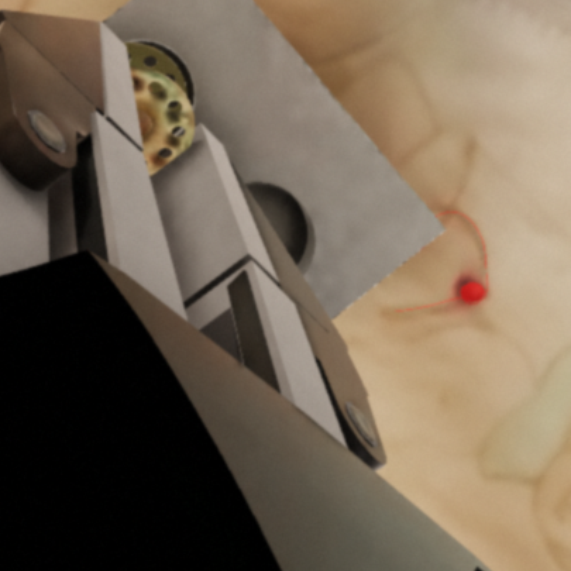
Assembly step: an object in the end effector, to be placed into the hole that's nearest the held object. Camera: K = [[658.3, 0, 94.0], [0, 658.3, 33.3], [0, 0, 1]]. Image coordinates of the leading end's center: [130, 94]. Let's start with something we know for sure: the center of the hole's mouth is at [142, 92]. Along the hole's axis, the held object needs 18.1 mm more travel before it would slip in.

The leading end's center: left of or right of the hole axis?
Left

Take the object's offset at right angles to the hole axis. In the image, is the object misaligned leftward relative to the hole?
Yes

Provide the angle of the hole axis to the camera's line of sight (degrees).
1

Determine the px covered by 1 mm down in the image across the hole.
4.8

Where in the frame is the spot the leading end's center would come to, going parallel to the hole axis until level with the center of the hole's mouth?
[132, 92]
